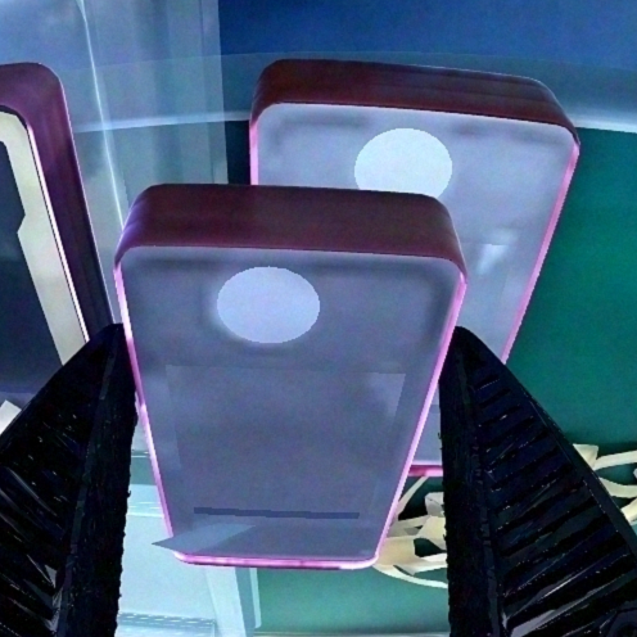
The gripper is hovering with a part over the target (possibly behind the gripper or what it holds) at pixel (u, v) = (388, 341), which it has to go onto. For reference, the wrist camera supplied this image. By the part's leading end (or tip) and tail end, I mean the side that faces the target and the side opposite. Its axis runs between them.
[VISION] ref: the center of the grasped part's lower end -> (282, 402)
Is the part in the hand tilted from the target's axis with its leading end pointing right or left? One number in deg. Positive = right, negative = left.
-1
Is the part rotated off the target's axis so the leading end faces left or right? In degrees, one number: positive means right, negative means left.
-1
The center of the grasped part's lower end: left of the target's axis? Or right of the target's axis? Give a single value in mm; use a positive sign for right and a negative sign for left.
-22
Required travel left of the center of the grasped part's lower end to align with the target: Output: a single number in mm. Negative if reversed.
-22
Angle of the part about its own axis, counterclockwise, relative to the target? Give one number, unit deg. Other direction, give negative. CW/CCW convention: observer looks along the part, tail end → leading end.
0
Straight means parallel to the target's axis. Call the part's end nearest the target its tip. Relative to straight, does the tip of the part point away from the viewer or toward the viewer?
away
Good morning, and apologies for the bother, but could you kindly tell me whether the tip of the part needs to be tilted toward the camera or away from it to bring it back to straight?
Toward
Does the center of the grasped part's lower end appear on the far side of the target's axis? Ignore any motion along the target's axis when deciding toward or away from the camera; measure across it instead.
Yes
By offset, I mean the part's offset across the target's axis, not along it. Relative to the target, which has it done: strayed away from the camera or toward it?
away
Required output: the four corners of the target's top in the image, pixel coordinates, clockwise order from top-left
(254, 94), (598, 131), (455, 478), (253, 470)
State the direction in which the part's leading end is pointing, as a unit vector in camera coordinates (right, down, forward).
[0.02, -0.74, 0.68]
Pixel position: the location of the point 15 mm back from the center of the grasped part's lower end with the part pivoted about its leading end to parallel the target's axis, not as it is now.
(279, 461)
